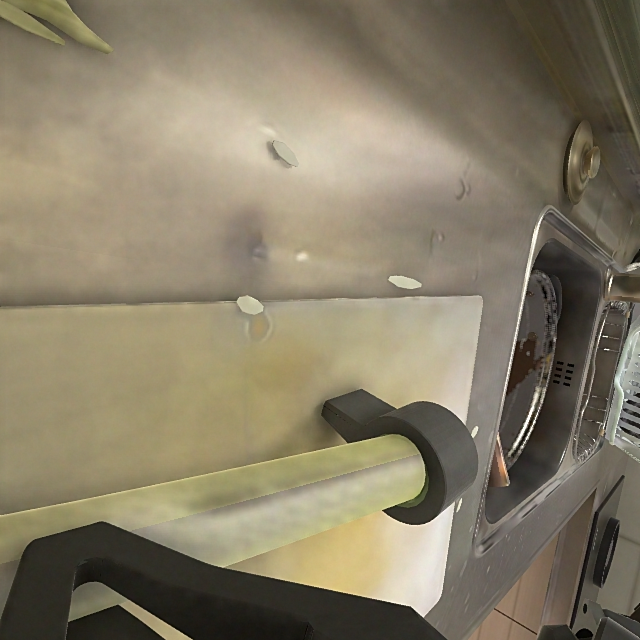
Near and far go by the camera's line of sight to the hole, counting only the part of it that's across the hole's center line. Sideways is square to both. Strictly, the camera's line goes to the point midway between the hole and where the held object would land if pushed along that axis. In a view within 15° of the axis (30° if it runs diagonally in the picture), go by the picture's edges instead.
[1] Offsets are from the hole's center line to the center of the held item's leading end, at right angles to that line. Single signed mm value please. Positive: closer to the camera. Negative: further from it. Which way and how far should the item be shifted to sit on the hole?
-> -5.1
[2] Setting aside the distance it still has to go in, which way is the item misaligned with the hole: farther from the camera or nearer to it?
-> Nearer
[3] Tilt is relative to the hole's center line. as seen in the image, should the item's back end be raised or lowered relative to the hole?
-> it should be lowered.
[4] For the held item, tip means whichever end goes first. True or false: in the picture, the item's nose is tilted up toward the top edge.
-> False
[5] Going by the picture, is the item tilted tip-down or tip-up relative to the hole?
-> tip-down
